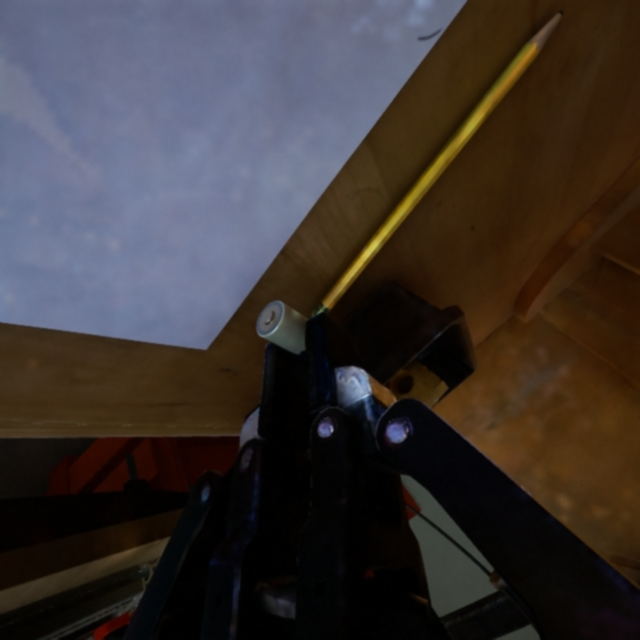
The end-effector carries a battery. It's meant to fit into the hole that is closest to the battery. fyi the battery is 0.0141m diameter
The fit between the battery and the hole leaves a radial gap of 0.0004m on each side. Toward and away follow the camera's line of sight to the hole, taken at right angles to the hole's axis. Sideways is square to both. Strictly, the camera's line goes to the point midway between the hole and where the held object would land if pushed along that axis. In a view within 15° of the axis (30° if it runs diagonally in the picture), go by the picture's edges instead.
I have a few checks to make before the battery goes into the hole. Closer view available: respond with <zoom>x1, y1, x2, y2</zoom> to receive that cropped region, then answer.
<zoom>270, 250, 450, 430</zoom>
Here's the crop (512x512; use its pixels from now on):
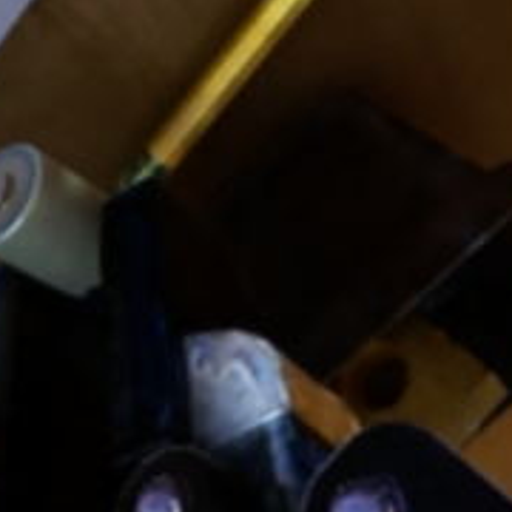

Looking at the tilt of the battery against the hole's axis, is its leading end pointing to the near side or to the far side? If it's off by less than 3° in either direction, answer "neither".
near side

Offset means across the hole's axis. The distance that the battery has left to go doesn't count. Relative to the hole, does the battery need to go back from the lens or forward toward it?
Forward toward the lens, 7.9 mm.

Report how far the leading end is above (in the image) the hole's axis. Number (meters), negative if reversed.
-0.0057

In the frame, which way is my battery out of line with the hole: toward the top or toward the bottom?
bottom

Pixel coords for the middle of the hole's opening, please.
(371, 375)

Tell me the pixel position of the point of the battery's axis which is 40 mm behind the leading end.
(51, 223)

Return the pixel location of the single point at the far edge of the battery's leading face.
(197, 308)

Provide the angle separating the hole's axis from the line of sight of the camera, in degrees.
15.8°

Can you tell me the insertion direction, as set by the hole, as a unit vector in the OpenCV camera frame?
[0.46, 0.33, 0.82]

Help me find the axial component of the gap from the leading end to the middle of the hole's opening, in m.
0.0569 m

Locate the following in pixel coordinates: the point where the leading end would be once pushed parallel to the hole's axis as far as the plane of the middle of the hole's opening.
(326, 379)
